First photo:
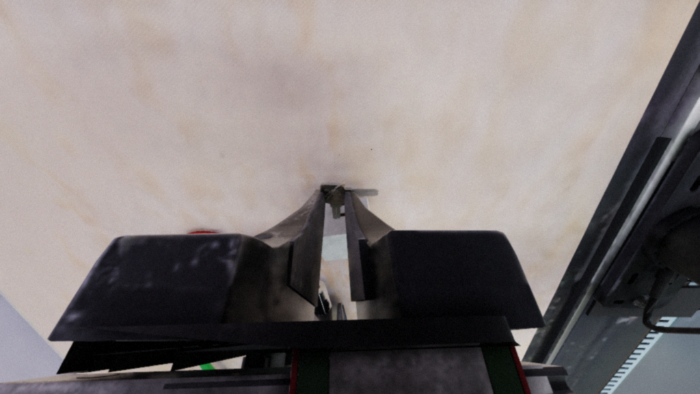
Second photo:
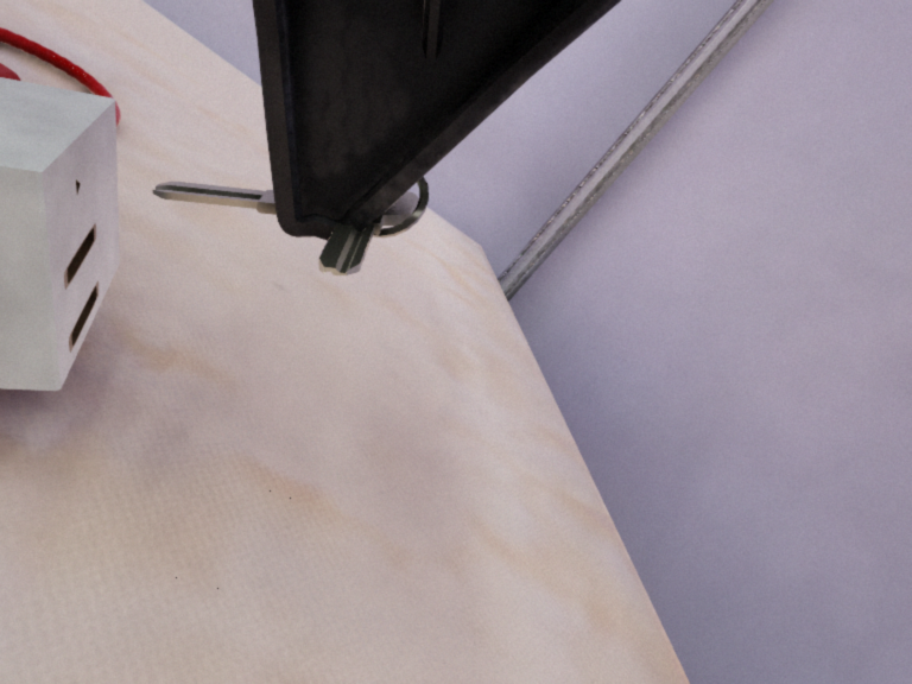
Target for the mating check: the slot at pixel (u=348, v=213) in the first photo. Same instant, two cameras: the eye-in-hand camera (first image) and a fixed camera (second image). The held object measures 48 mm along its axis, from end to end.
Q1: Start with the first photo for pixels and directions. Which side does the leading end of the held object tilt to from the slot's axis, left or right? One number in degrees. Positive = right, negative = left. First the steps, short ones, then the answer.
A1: Leading end at (336, 218)
30 mm back along its center line: (335, 196)
If it were straight, that would be at (326, 193)
The difference has a component of 7.4 px right
At about 1.49 px/mm, that's 7.4 / 1.49 = 5.0 mm
Its tail end leans asin(5.0 / 30) = 10° that way, so its leading end points left
=> -10
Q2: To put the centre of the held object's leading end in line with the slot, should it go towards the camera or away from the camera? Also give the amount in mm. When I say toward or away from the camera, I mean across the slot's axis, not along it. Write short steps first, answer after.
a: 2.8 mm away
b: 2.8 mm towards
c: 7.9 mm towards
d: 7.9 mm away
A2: The first photo: leading end at (336, 218), slot at (348, 213)
The second photo: leading end at (155, 189), slot at (81, 253)
Let g be the gap along the axis, d the offset away from the first photo's camera, and s the offset to the right in the first photo
s ≈ -10.1 mm
In the first photo it looks -0.4 mm out along the axis: 0.61 g + 0.79 d + 0.04 s = -0.4
In the second photo it looks 10.5 mm out along the axis: 0.98 g + 0.14 d - 0.16 s = 10.5
Solving: g = 10.2 mm, d = -7.9 mm
=> d
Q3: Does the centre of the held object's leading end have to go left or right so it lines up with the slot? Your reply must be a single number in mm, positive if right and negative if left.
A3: 10.1
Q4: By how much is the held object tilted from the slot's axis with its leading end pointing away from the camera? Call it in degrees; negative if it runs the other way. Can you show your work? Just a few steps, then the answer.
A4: If it were straight, the held object would be seen about 38° from end-on
It's seen about 29° from end-on
Its tail end leans 38 - 29 = 9° towards the camera, so its leading end points away from the camera
=> 9
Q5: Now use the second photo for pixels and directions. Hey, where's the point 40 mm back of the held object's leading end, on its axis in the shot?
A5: (384, 213)
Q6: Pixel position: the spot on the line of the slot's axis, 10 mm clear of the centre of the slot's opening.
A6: (148, 260)
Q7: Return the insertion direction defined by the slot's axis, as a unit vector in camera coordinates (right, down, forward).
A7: [-0.94, -0.07, -0.34]
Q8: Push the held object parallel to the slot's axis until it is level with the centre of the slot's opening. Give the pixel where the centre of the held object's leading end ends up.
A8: (89, 179)
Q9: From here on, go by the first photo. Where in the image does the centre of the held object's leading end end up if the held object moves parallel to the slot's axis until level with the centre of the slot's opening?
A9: (339, 225)
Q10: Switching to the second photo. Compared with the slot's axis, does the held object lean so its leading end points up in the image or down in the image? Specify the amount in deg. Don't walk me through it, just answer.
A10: down, 2°
